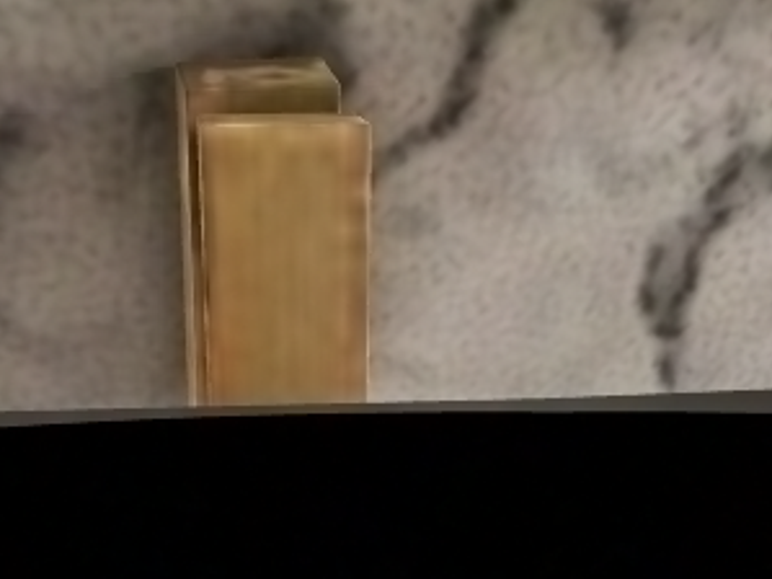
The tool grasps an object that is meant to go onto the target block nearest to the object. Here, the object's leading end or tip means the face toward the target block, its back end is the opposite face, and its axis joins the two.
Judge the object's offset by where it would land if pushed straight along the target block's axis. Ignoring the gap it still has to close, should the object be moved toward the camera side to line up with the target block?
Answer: Yes
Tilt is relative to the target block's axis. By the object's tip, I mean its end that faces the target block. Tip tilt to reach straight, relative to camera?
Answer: 14° toward the camera.
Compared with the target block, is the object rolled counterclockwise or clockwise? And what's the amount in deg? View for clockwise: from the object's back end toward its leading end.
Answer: 1 degree clockwise
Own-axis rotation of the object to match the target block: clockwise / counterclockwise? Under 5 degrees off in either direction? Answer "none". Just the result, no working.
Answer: none
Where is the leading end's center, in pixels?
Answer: [280, 344]
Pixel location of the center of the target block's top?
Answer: [264, 300]
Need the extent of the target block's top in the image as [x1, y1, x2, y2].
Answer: [182, 81, 342, 483]
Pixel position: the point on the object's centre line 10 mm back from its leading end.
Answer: [286, 363]
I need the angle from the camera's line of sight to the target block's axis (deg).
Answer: 29
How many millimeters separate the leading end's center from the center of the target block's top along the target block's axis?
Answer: 12 mm
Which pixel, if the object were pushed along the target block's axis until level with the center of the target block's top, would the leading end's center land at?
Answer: [267, 310]
